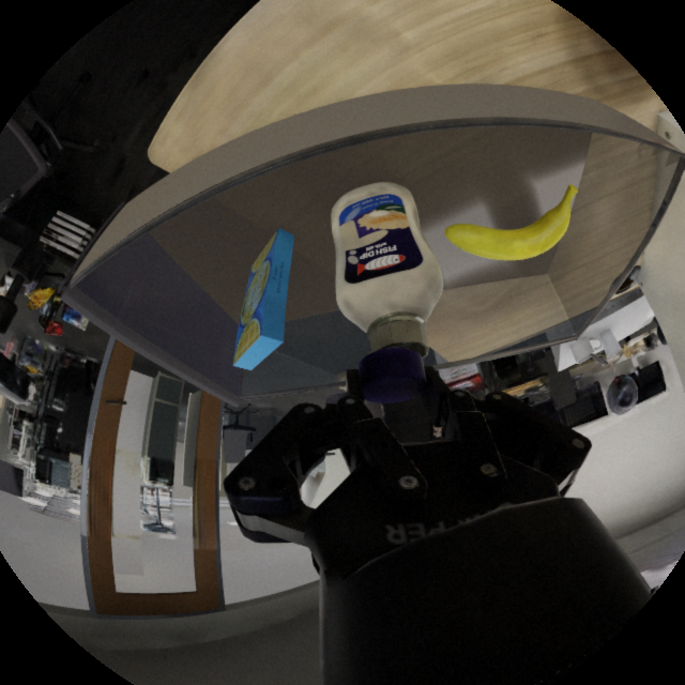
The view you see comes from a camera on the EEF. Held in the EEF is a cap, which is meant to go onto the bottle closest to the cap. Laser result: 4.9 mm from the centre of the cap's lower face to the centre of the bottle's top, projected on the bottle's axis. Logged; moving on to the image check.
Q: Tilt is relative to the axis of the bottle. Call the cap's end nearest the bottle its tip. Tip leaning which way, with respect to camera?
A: Away from the camera.

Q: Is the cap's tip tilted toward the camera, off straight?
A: No.

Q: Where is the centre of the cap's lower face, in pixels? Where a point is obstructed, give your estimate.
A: (389, 364)

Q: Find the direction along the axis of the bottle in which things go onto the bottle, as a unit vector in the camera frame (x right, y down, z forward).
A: [-0.05, -0.88, 0.48]

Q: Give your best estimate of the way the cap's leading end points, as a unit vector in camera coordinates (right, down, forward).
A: [-0.04, -0.85, 0.53]

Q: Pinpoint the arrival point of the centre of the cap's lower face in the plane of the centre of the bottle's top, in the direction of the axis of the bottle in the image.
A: (388, 357)

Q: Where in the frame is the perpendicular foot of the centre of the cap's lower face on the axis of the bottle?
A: (401, 362)
